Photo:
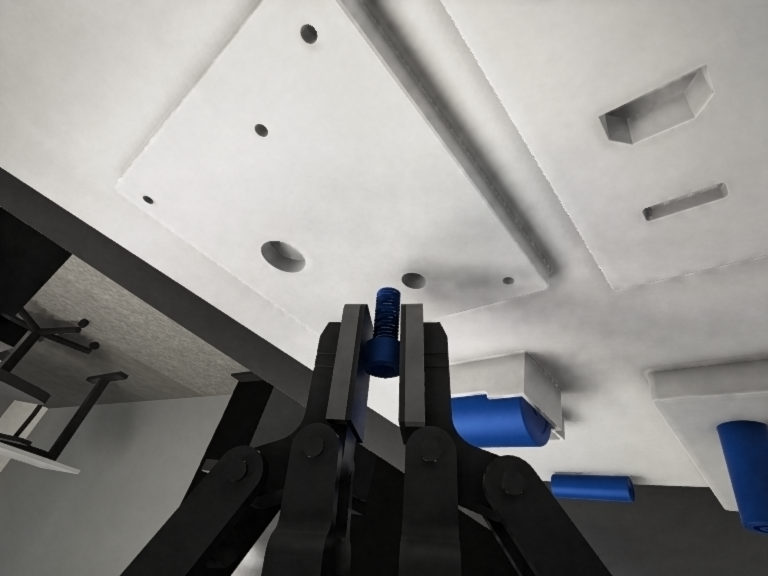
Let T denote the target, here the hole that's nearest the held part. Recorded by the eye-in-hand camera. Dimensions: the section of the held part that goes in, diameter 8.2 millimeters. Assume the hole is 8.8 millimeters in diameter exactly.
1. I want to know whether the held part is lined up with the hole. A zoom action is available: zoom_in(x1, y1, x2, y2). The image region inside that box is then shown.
zoom_in(350, 260, 500, 410)
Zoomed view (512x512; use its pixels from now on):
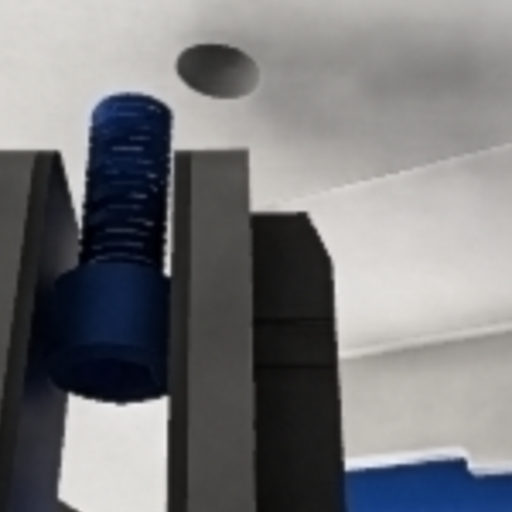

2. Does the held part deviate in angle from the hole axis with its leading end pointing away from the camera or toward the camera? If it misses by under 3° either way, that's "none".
none

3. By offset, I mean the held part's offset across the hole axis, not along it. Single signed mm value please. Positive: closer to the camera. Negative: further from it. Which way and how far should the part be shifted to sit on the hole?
-1.9

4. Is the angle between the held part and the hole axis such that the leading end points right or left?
Left

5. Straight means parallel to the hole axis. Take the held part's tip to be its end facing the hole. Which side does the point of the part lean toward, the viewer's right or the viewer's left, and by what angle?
The viewer's left, 9°
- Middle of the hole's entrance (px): (218, 72)
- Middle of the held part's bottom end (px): (132, 113)
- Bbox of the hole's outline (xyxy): [177, 45, 260, 99]
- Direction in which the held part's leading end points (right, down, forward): [0.07, -0.81, 0.59]
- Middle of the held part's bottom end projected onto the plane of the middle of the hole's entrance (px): (151, 43)
